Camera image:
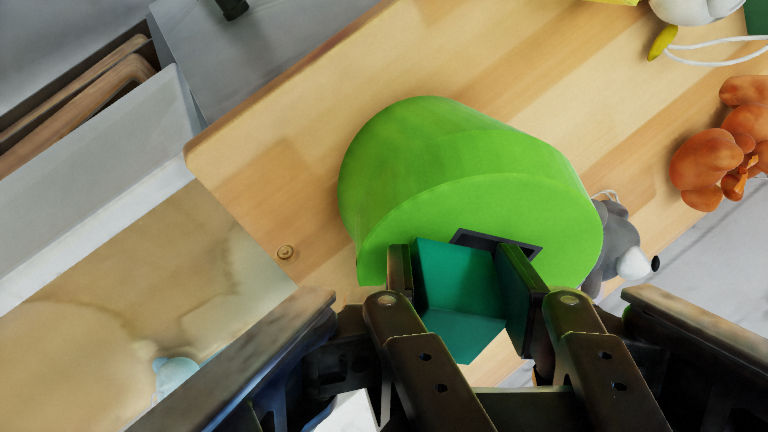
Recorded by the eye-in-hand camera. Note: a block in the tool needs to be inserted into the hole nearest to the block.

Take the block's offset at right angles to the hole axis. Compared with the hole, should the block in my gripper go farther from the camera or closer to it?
It should go farther from the camera.
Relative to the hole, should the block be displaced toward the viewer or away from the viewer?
Away from the viewer
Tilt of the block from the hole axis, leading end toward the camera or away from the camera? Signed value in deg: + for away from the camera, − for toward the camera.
0.1
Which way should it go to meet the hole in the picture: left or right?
Right
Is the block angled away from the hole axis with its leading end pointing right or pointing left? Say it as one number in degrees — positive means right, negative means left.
-1.2
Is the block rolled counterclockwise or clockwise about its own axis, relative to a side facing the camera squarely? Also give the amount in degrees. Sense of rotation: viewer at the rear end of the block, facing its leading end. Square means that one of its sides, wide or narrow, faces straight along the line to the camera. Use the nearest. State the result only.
clockwise, 32.5°
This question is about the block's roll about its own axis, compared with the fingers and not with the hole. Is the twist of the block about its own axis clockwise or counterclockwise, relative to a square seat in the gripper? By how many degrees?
clockwise, 18.2°
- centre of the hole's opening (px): (478, 267)
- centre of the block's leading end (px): (436, 269)
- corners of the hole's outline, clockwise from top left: (461, 232), (535, 250), (492, 297), (424, 284)
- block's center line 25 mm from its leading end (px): (448, 328)
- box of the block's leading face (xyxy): [385, 235, 490, 297]
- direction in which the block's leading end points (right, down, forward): [-0.08, -0.70, 0.70]
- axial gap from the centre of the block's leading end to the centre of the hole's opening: 1.6 mm
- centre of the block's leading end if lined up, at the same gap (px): (479, 271)
